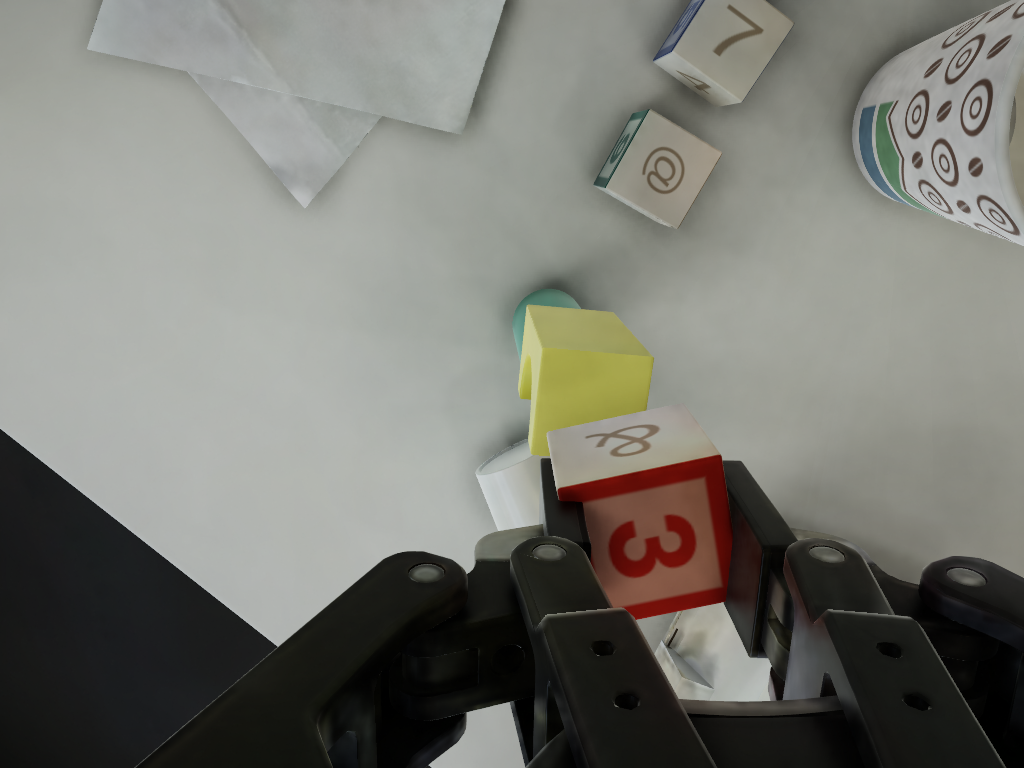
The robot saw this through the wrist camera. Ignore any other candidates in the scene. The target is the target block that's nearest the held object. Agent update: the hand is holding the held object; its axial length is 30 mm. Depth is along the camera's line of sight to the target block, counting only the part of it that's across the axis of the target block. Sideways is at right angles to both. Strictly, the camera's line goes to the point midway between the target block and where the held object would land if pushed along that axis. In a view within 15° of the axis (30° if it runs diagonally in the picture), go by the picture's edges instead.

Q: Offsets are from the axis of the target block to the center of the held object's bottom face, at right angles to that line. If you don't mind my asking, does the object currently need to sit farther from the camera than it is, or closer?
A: closer

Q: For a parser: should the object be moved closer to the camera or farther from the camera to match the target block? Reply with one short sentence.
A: It should be moved closer to the camera.

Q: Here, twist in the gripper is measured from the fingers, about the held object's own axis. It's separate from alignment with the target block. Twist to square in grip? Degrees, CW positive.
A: +13.1°

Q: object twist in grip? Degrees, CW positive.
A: -13.1°

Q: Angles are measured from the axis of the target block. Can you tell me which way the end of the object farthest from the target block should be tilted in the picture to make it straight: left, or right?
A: Right

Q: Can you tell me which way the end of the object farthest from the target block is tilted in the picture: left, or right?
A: Left

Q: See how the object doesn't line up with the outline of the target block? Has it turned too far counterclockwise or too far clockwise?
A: counterclockwise

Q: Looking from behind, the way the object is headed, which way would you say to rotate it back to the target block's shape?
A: Clockwise.

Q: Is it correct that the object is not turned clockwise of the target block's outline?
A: Yes
